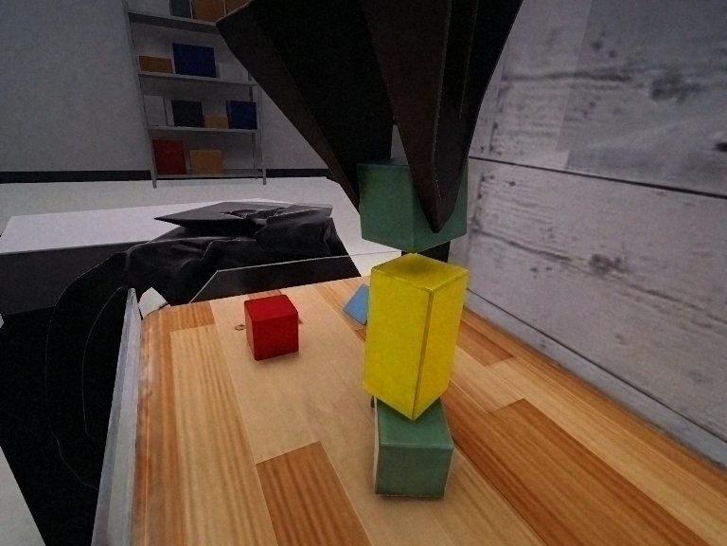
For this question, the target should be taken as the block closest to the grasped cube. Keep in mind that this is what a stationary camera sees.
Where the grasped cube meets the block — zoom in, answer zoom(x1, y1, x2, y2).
zoom(290, 150, 500, 360)
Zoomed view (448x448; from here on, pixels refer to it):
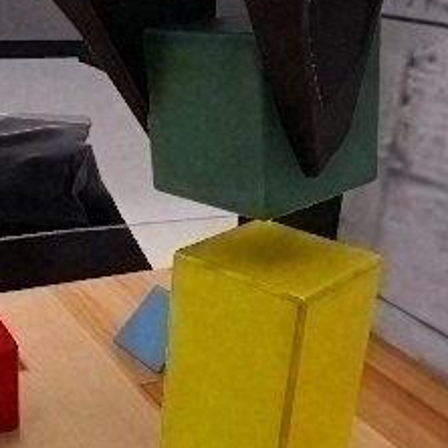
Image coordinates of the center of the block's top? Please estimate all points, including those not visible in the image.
(279, 252)
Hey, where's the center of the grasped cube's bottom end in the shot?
(263, 187)
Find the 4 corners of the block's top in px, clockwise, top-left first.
(171, 249), (259, 215), (385, 254), (305, 299)
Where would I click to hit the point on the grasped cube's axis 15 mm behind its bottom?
(260, 104)
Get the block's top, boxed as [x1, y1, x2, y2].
[171, 215, 385, 299]
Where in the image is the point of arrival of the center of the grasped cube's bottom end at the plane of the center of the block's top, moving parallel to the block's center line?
(256, 247)
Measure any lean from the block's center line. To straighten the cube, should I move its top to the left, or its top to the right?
Top to the right
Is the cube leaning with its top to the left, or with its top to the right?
Top to the left
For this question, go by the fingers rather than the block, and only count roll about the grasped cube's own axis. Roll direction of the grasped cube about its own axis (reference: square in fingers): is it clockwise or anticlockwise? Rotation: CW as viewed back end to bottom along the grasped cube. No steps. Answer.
Clockwise
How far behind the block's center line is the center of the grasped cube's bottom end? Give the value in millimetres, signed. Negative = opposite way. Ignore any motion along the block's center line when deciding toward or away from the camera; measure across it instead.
+1.1
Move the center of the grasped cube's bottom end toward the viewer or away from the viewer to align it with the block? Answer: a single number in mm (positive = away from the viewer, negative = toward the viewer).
-1.1
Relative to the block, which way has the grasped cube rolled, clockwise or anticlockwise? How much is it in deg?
10 degrees clockwise
